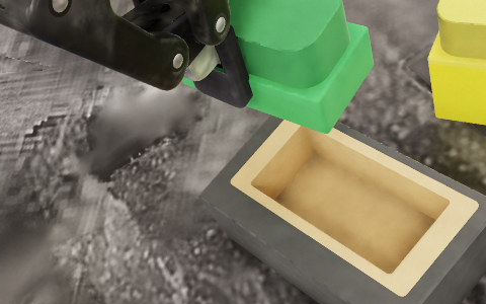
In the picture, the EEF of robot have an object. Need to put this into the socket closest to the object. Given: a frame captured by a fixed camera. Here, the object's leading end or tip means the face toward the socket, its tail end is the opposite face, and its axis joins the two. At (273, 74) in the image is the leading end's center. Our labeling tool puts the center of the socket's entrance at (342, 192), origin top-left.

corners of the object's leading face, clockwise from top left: (227, 23), (375, 63), (328, 135), (182, 84)
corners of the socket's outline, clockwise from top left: (303, 122), (451, 201), (390, 275), (249, 184)
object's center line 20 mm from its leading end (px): (258, 36)
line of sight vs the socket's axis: 31.3°
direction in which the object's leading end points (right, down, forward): [0.37, 0.47, 0.80]
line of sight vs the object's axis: 42.1°

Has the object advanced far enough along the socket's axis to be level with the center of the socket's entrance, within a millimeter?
no
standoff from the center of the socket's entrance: 27.4 mm
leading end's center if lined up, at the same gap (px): (326, 150)
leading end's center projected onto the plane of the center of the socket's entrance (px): (292, 118)

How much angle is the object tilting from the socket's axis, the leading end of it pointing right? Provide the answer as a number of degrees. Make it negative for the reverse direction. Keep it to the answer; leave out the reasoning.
-1.8

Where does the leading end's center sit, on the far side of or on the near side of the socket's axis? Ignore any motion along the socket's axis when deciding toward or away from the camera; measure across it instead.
far side

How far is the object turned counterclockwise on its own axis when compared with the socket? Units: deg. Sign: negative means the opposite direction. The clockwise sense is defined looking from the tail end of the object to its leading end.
9.1

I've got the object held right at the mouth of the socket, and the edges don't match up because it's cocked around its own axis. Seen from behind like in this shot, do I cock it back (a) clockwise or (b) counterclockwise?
a

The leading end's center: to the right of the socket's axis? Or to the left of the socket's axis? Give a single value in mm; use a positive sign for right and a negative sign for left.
-6.7

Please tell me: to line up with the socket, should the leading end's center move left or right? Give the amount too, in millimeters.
6.7 mm right
